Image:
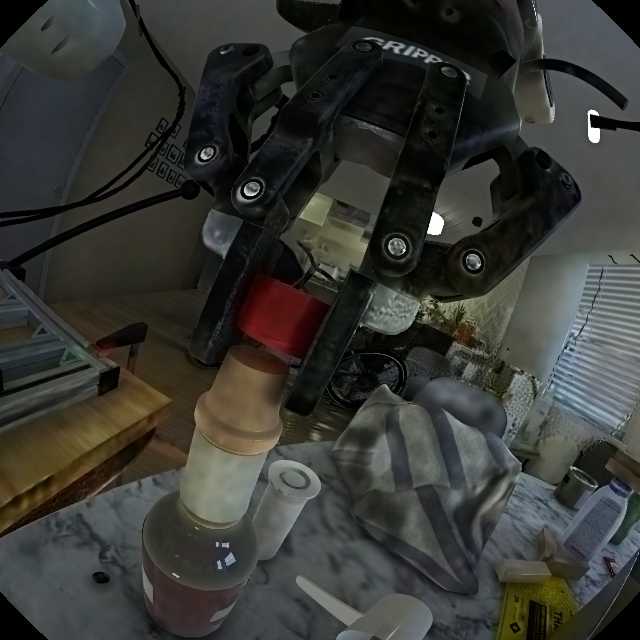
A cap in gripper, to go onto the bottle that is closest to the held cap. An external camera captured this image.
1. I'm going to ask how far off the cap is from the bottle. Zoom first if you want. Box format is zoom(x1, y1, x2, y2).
zoom(190, 260, 340, 410)
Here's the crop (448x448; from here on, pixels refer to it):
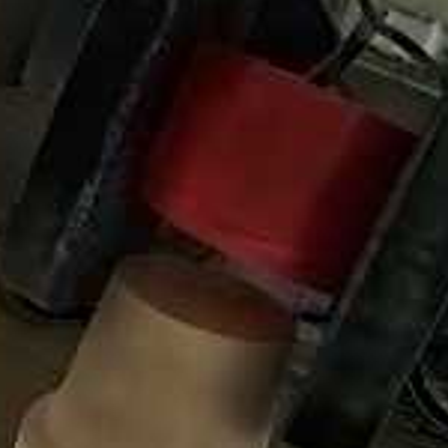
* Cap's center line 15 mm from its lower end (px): (322, 95)
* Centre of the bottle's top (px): (208, 294)
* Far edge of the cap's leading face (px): (259, 224)
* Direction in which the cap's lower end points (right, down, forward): [-0.42, 0.91, 0.03]
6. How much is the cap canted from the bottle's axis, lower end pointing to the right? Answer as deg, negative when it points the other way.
-4
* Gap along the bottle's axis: 0.53 cm
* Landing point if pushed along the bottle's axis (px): (236, 293)
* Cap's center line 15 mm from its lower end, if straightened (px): (313, 91)
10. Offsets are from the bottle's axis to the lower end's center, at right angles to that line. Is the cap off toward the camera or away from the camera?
away from the camera
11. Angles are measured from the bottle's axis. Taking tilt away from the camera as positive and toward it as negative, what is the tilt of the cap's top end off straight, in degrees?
+6°
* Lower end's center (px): (255, 242)
